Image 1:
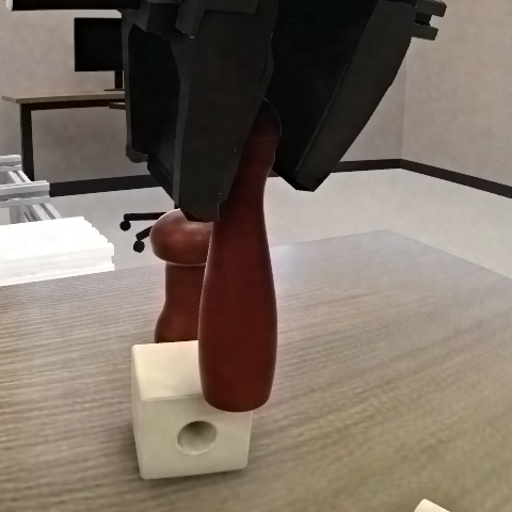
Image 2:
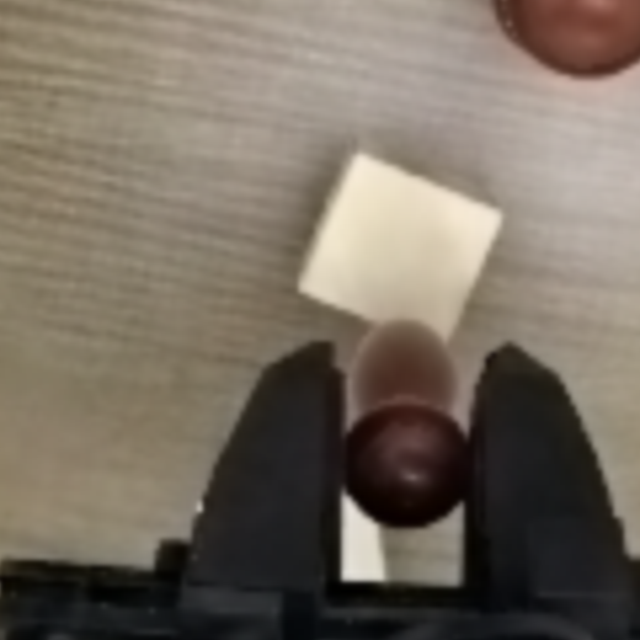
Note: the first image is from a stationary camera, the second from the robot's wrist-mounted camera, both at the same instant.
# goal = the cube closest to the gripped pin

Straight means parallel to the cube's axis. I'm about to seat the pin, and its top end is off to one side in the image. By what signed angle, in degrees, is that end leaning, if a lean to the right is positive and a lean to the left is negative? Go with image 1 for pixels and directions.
-2°

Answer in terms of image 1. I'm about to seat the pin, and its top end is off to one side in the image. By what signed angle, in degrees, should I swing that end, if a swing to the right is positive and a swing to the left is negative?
2°

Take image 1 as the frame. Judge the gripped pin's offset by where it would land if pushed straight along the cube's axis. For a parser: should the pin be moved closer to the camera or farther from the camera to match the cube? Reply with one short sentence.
It should be moved farther from the camera.

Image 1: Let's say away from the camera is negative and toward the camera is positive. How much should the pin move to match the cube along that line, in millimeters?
-16 mm

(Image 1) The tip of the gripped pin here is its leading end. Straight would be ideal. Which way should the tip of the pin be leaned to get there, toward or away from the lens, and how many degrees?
Away from the lens, 2°

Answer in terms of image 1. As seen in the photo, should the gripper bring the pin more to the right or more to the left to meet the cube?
It should bring it more to the left.

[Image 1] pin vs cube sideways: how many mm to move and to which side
13 mm, left
